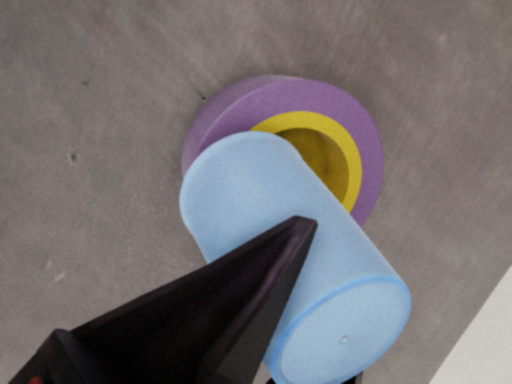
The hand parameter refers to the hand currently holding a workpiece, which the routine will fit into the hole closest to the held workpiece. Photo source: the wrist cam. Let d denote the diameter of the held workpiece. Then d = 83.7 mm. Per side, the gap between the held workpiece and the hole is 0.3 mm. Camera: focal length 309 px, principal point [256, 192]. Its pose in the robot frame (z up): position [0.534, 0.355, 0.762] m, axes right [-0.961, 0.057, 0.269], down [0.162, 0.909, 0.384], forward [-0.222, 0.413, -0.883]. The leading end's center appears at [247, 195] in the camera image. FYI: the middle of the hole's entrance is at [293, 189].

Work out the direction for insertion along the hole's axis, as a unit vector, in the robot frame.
[0.00, 0.00, -1.00]
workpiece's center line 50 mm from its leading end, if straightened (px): [272, 235]
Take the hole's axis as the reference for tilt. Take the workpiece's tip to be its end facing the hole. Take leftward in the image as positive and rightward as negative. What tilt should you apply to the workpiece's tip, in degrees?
-4°
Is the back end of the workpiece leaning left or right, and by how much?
Right, 4°
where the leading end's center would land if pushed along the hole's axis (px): [244, 191]
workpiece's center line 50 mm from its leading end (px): [279, 242]
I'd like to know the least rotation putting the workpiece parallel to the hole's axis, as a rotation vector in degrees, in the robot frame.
[6, 4, 0]
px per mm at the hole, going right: 1.4
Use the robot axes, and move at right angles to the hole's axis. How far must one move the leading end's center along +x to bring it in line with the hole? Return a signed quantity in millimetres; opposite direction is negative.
-34
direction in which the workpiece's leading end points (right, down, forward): [-0.34, -0.46, 0.82]
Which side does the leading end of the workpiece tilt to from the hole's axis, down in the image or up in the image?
up
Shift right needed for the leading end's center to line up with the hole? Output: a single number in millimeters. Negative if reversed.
34
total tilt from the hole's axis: 7 deg
